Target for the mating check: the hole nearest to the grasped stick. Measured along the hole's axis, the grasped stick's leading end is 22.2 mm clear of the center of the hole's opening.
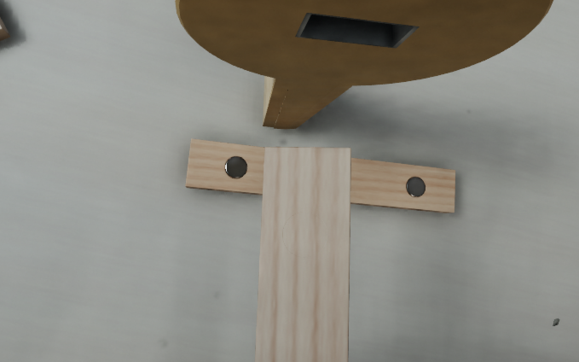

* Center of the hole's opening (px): [355, 31]
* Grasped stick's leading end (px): [309, 150]
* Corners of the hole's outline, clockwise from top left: [311, 14], [414, 27], [392, 47], [300, 36]
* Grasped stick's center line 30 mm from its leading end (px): [303, 299]
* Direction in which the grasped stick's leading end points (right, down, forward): [0.04, -0.99, 0.16]
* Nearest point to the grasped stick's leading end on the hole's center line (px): [354, 143]
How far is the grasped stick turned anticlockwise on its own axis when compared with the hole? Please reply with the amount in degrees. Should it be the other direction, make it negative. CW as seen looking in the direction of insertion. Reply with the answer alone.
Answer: 18
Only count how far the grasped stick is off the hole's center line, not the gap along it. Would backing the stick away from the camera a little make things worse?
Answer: Yes
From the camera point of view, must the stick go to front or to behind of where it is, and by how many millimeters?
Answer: To front, 8.0 mm
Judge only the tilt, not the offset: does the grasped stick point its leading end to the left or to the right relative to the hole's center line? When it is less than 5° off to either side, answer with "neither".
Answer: neither
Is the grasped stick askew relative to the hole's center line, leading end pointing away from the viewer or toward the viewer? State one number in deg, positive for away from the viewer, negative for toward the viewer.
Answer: 1
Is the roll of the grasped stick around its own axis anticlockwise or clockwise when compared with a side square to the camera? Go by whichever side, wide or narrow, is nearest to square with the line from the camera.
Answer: Anticlockwise
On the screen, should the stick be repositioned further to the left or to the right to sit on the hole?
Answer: It should be repositioned further to the right.
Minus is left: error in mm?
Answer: -9.0 mm
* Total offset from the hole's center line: 12.0 mm
